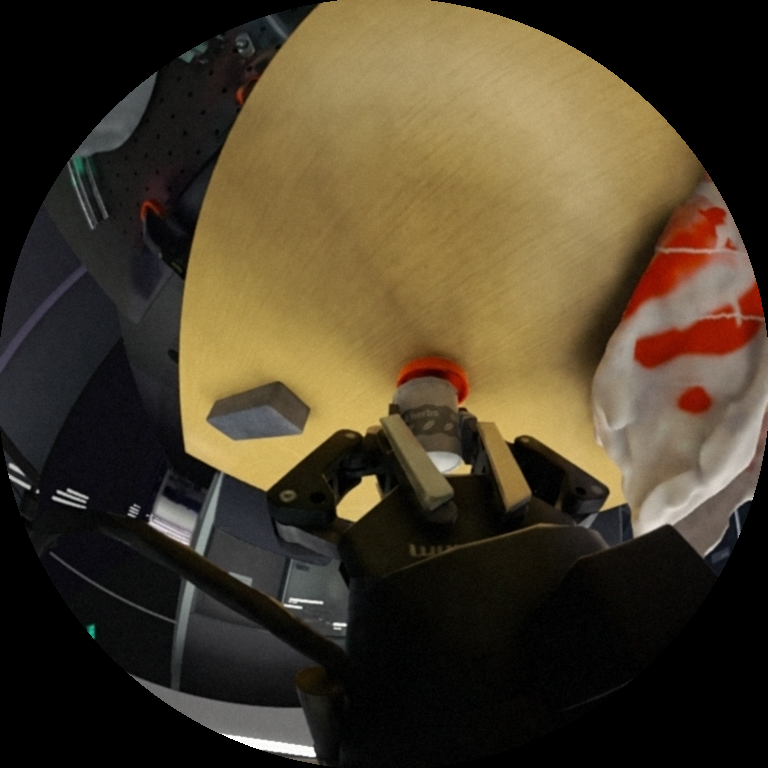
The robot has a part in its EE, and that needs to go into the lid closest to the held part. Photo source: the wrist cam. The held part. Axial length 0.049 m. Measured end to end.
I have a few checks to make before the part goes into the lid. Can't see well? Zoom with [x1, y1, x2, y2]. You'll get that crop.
[330, 330, 500, 500]
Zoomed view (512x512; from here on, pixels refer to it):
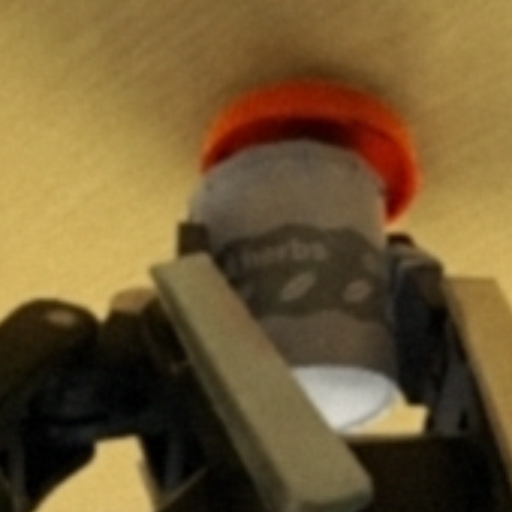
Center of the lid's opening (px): (309, 185)
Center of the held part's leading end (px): (287, 207)
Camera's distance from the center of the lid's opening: 19.0 cm
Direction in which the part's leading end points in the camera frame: [0.01, -0.75, 0.66]
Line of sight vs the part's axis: 52 deg
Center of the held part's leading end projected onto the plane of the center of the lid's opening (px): (288, 179)
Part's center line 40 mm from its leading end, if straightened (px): (275, 367)
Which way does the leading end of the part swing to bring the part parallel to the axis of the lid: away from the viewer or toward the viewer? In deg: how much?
Toward, 1 deg
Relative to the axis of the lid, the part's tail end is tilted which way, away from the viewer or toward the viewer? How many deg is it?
Toward, 1 deg
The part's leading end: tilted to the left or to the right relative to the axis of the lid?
Left
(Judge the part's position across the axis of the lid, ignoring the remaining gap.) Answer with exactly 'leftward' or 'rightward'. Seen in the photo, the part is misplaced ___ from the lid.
leftward
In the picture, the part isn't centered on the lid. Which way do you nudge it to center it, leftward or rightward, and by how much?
Rightward, 4.8 mm
